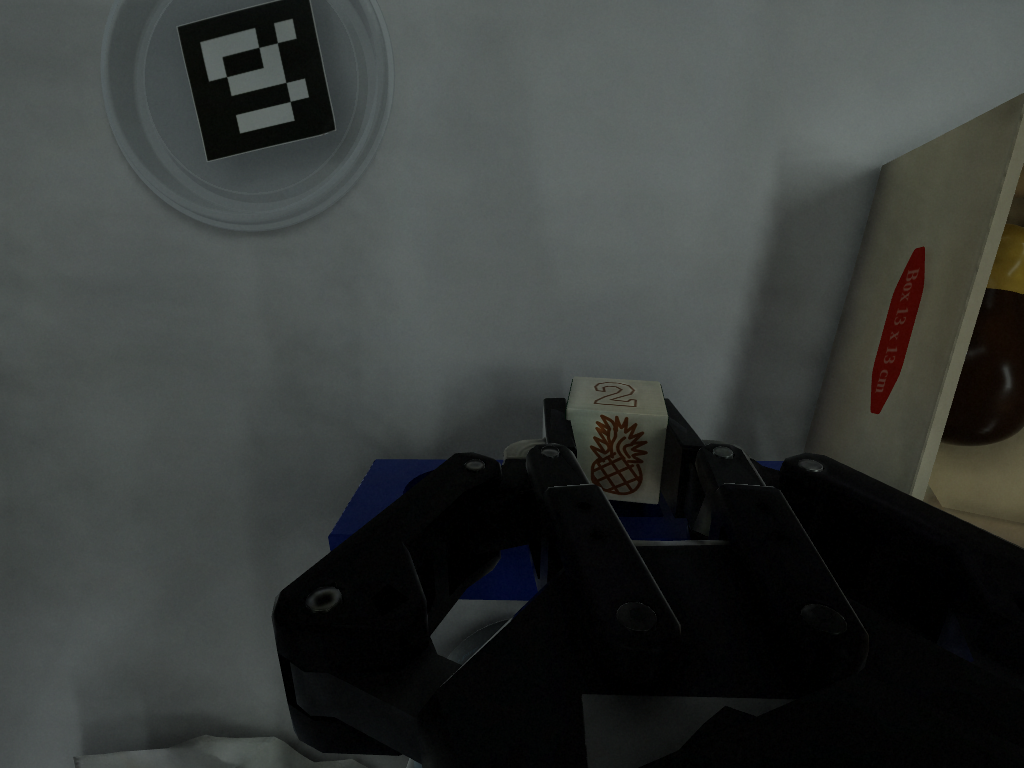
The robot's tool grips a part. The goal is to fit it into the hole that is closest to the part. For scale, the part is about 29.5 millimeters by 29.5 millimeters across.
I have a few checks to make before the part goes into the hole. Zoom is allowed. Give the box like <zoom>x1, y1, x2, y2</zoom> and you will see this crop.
<zoom>470, 330, 720, 580</zoom>
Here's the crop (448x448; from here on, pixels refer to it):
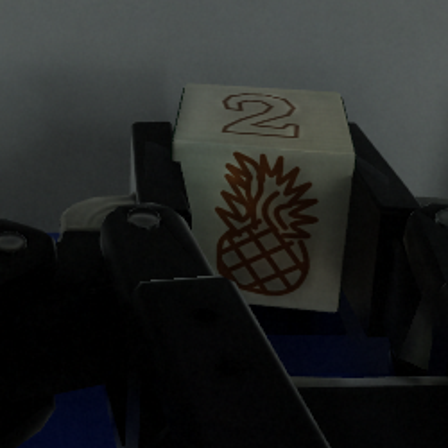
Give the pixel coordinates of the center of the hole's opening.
(249, 287)
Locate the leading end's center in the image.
(251, 262)
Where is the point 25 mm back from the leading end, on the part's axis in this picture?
(260, 138)
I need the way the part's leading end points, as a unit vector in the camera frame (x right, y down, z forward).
[0.00, 0.94, 0.35]
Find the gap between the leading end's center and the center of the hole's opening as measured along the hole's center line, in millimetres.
7 mm
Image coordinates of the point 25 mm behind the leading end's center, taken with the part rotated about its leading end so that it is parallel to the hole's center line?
(257, 138)
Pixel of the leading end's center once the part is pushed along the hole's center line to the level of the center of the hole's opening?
(249, 294)
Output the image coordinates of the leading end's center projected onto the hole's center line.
(250, 255)
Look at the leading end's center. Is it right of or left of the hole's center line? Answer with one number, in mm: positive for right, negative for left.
0
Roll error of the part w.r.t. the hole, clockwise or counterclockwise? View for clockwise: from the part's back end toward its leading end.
Clockwise
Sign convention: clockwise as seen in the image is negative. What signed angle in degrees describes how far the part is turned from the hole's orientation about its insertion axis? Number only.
-8
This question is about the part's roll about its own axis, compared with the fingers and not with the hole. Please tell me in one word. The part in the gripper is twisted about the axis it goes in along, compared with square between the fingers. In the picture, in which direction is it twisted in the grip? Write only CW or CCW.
CW
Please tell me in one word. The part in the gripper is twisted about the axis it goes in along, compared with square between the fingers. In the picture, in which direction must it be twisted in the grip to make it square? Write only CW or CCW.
CCW
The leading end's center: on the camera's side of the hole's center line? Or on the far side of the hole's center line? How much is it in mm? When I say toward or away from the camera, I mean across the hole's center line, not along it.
Camera's side, 2 mm
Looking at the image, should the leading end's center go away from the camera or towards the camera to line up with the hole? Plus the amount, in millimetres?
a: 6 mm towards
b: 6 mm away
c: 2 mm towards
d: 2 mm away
d
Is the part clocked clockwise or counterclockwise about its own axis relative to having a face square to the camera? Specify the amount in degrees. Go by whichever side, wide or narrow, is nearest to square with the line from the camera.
Counterclockwise, 2°
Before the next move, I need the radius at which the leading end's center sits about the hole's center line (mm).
2 mm
